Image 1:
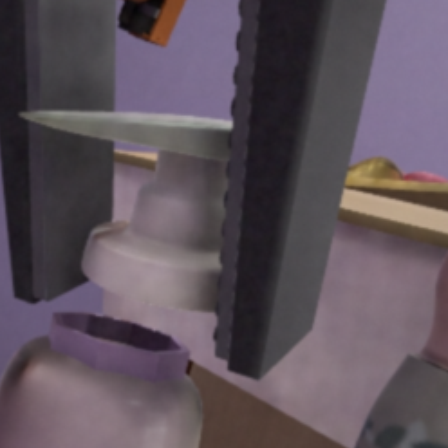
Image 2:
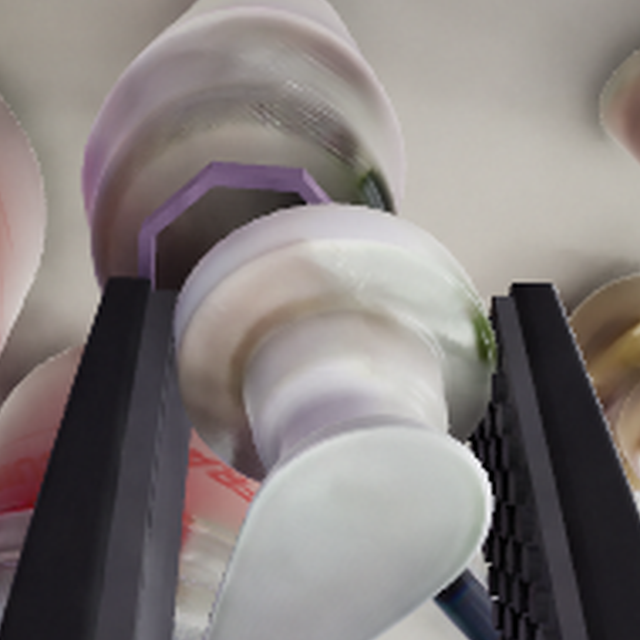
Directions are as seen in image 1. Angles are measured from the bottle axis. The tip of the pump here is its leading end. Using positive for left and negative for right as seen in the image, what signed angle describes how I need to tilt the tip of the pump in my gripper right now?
5°

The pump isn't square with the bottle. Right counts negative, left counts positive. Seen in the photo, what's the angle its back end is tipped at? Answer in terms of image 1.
5°

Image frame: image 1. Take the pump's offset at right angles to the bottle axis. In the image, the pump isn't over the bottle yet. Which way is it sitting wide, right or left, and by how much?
Right, 6.4 mm

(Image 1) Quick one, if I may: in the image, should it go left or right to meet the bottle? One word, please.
left

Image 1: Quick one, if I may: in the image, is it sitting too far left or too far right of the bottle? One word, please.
right

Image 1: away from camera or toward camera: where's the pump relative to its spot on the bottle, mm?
toward camera, 5.0 mm

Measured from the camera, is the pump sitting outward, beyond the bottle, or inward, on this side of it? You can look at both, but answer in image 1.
Inward

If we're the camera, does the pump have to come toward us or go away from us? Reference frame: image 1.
away from us

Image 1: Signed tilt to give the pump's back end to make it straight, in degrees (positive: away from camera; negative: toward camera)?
+10°

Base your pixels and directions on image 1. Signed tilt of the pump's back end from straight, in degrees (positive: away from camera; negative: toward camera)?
-10°

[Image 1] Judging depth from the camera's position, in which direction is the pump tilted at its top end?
Toward the camera's position
